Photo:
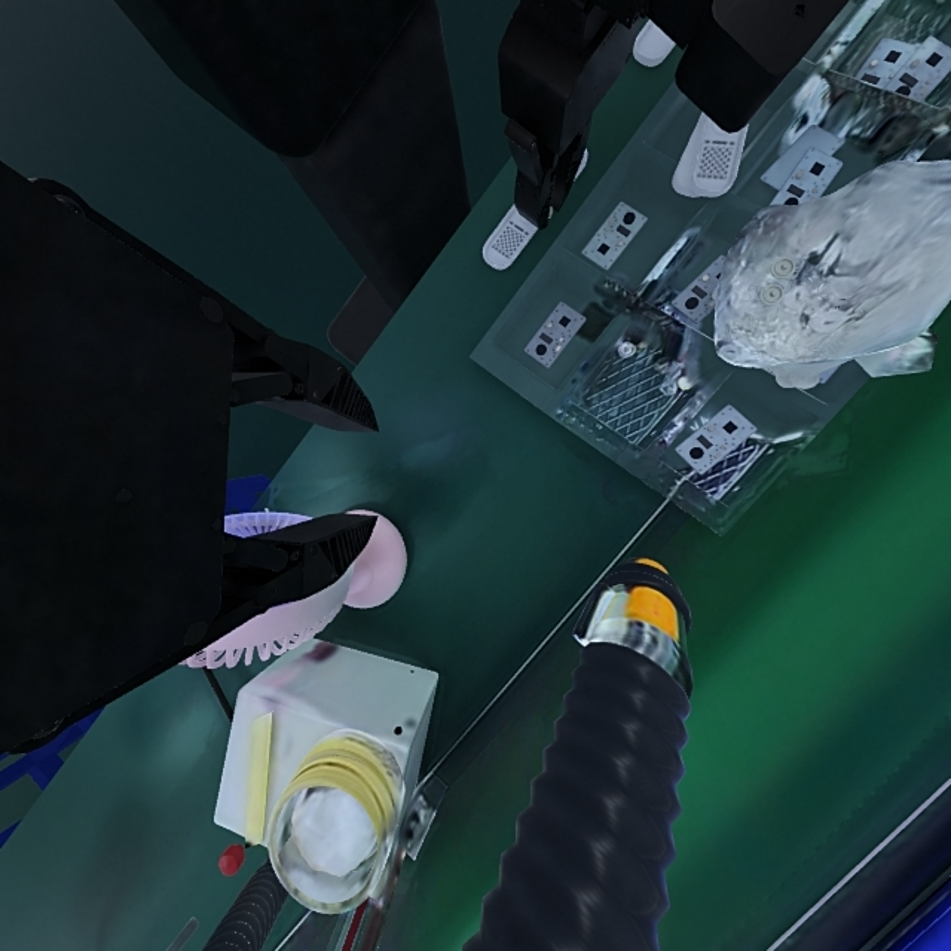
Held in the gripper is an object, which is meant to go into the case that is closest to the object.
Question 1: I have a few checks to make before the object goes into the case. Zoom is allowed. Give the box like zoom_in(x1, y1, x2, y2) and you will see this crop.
zoom_in(480, 120, 710, 350)
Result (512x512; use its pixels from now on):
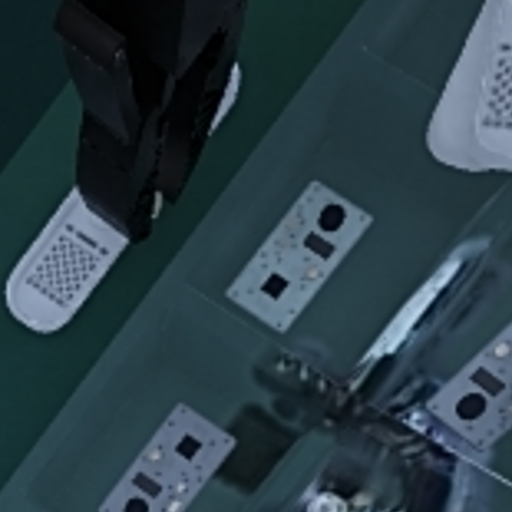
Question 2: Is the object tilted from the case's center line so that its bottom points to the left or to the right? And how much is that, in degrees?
1 degree right
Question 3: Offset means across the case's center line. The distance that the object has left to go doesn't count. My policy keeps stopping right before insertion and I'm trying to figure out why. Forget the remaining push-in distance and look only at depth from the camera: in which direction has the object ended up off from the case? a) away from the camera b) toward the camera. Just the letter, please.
b
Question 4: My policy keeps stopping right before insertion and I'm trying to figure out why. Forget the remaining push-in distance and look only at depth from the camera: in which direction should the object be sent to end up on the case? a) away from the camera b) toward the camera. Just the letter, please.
a
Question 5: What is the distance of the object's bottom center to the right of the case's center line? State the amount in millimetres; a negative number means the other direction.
10.9
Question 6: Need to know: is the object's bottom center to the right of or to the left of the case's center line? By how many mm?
10.9 mm right
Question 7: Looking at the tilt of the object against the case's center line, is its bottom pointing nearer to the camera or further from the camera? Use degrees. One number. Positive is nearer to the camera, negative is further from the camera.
-1
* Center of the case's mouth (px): (120, 186)
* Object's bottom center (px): (141, 204)
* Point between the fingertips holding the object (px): (140, 203)
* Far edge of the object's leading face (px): (142, 185)
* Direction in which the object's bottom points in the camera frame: [0.14, -0.02, 0.99]
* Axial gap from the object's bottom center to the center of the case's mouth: 0.6 mm
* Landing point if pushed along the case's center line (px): (141, 205)
